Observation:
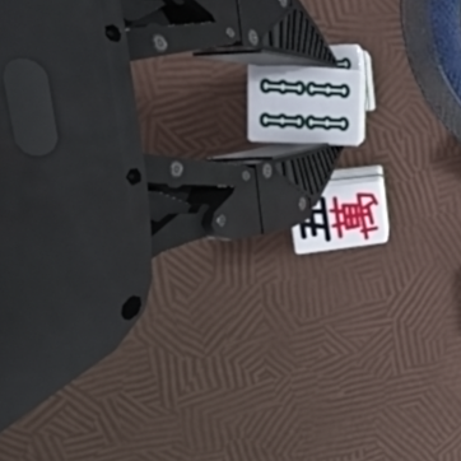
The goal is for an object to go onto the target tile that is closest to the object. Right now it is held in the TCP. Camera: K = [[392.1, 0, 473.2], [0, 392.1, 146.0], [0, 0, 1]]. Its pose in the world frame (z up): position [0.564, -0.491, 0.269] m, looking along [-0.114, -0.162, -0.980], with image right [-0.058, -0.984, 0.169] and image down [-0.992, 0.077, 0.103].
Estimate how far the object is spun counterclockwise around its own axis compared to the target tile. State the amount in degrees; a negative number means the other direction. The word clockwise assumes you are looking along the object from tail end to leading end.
-6.9

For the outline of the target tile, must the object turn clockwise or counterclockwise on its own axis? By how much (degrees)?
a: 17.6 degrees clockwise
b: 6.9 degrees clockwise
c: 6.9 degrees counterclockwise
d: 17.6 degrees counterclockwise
c

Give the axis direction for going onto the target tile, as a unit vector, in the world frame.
[0.00, 0.00, -1.00]

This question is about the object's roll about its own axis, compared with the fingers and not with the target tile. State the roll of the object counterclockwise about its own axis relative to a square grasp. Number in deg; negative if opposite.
-6.0

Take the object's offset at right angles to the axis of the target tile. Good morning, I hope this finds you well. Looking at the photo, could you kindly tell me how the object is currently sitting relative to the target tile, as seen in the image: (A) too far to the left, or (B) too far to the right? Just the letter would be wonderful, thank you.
B

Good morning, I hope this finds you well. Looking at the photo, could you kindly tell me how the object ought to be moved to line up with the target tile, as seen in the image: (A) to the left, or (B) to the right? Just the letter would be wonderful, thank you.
A

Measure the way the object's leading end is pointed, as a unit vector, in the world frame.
[0.00, 0.00, -1.00]

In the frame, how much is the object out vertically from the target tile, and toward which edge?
13.0 mm, toward the bottom edge

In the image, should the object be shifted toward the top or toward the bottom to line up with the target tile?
Toward the top

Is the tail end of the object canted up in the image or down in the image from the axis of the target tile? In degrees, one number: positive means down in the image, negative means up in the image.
0.1

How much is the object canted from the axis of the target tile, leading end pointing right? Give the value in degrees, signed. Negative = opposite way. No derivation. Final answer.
-0.2

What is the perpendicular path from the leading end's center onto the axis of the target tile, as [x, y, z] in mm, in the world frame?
[13.0, 0.9, 0.0]

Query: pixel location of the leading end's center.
[317, 105]

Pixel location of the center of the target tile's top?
[313, 80]

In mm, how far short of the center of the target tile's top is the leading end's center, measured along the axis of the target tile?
Unclear from nearly end-on: probably 0 to 15 mm. A side view would settle it.

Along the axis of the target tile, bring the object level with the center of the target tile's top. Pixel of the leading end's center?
[318, 105]

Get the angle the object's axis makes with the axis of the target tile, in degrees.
0.2 degrees
